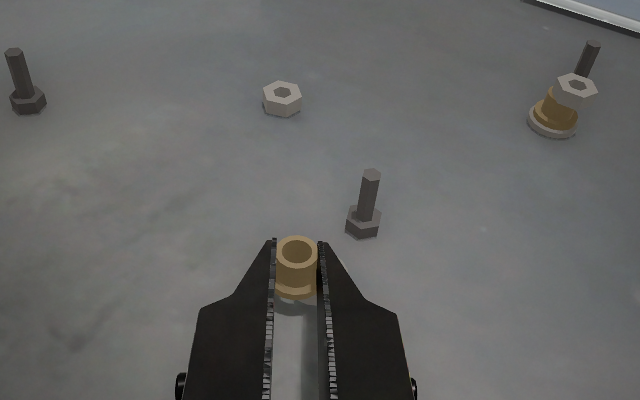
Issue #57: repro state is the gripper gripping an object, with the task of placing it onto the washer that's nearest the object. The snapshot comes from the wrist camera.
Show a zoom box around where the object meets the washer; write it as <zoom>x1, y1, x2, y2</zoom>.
<zoom>190, 200, 380, 390</zoom>
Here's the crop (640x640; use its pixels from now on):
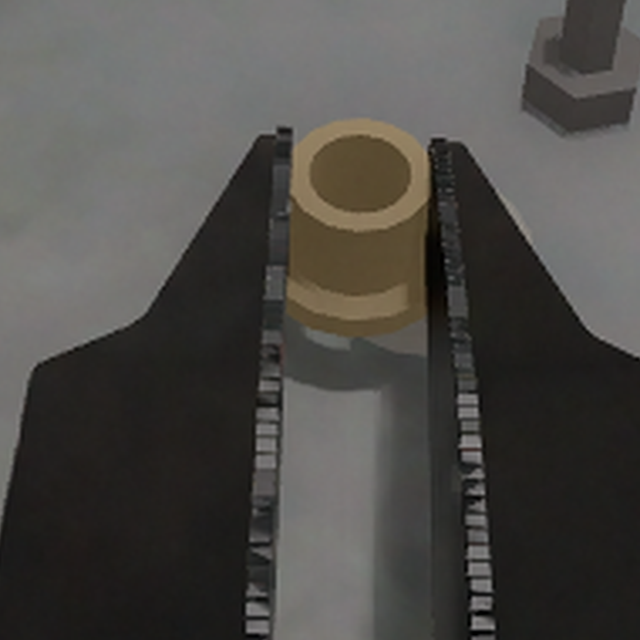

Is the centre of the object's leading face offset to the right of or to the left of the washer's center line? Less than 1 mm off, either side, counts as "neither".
left

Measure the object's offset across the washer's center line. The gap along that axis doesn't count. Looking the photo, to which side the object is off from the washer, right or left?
Left

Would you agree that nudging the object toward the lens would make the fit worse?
Yes

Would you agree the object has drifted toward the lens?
Yes

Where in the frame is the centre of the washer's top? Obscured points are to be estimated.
(425, 249)

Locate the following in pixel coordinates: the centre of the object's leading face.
(355, 256)

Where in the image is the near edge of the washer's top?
(417, 340)

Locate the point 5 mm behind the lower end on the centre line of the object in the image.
(358, 211)

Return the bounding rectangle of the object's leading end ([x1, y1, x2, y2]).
[257, 182, 452, 336]

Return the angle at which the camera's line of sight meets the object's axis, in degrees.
38°

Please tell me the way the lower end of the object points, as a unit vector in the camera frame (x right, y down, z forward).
[-0.06, 0.71, 0.70]

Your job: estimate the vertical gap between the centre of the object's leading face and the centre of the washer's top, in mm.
3.5 mm

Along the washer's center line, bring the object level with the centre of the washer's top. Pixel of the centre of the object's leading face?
(353, 286)

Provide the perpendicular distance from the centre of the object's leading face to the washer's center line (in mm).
6.3 mm
